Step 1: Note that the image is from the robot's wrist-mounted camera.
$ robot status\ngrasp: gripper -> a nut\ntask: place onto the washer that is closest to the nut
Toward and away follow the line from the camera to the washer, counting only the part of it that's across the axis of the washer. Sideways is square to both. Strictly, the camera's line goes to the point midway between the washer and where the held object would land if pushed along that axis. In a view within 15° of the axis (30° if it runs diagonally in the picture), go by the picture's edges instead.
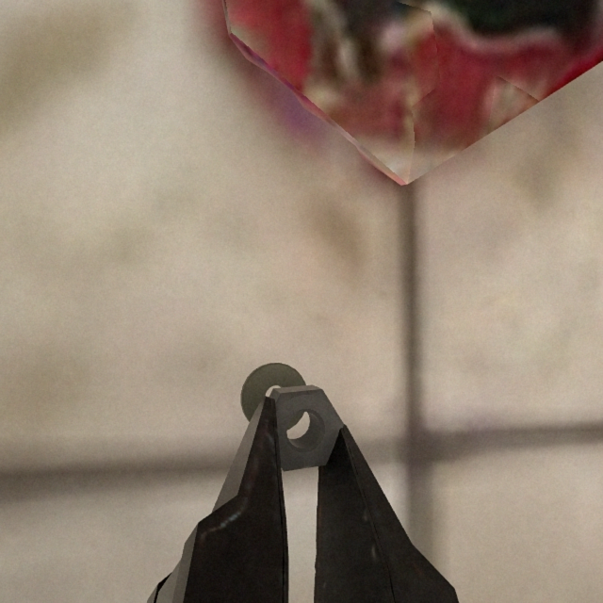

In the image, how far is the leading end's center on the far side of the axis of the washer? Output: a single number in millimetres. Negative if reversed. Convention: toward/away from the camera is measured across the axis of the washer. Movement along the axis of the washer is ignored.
3
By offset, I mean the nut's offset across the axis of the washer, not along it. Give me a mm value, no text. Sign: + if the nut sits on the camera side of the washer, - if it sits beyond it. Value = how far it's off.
-3
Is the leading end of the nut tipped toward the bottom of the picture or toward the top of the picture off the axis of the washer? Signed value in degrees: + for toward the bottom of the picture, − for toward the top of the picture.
-6
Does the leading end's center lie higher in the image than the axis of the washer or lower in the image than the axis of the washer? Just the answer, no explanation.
Lower
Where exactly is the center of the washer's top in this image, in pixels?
[276, 397]
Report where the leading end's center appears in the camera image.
[293, 421]
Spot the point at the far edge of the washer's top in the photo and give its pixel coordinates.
[307, 407]
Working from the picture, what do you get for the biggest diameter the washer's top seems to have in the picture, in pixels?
71 px
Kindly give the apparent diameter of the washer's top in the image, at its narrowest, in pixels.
65 px
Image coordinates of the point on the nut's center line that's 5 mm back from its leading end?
[300, 427]
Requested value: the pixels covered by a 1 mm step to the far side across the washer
4.1
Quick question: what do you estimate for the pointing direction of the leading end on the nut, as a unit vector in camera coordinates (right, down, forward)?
[-0.30, 0.05, 0.95]
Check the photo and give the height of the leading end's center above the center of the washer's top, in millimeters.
8 mm
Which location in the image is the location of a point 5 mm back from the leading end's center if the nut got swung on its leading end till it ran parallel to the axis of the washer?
[301, 424]
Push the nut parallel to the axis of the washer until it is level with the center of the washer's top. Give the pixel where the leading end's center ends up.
[281, 417]
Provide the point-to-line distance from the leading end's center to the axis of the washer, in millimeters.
5 mm
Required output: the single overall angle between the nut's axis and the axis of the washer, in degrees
6°
